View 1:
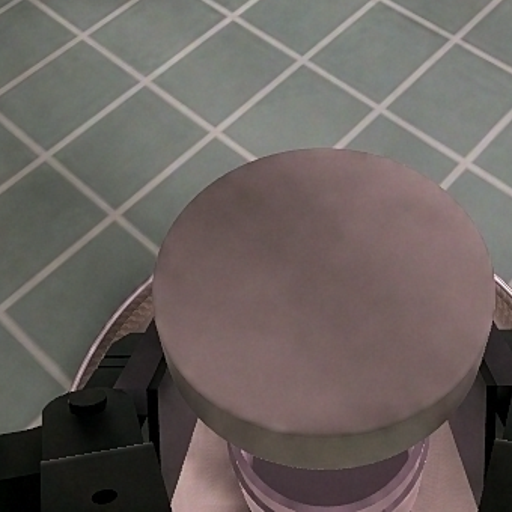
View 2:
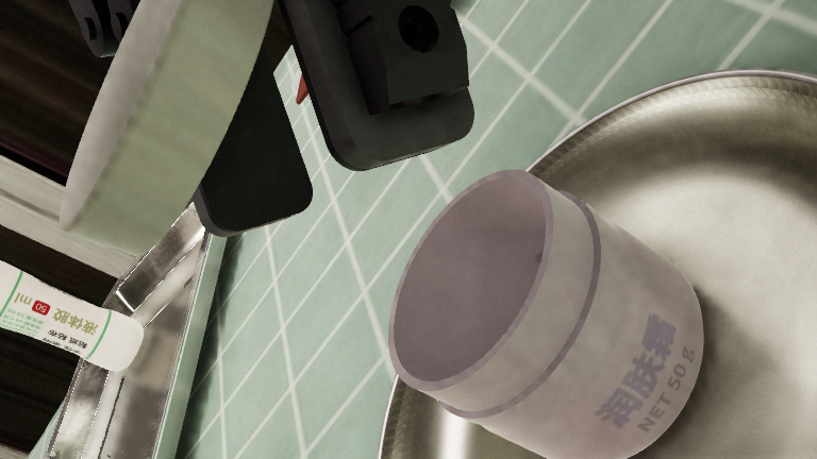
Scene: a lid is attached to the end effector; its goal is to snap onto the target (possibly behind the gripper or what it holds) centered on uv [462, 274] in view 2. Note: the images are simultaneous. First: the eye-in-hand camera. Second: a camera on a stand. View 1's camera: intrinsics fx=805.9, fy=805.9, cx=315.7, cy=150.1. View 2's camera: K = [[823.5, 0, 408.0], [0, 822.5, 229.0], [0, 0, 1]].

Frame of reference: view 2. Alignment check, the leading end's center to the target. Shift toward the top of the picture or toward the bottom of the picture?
down
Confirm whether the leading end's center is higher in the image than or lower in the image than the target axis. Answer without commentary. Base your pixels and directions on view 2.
higher
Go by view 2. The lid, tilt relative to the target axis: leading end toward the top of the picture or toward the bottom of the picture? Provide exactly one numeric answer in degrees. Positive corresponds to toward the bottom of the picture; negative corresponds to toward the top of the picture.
-5
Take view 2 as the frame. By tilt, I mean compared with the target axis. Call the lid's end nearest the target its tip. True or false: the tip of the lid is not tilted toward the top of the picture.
False
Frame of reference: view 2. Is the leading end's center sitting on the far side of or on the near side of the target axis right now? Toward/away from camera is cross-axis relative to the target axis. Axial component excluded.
far side
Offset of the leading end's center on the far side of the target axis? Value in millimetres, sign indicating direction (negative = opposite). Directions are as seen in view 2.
+2.1
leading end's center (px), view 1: (323,310)
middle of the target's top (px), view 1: (326,407)
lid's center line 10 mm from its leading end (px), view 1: (323,275)
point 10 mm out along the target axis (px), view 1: (325,391)
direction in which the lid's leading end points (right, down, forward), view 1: [0.01, 0.69, 0.73]
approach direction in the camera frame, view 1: [0.03, 0.61, 0.79]
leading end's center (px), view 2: (198,99)
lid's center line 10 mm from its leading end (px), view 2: (136,71)
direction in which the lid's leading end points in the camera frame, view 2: [0.81, 0.35, 0.46]
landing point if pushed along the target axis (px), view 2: (467,254)
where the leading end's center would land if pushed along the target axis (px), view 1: (328,427)
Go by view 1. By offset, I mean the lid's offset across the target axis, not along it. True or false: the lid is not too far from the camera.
True
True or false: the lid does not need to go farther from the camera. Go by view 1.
False
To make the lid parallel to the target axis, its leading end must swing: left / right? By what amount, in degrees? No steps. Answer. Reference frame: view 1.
1° right
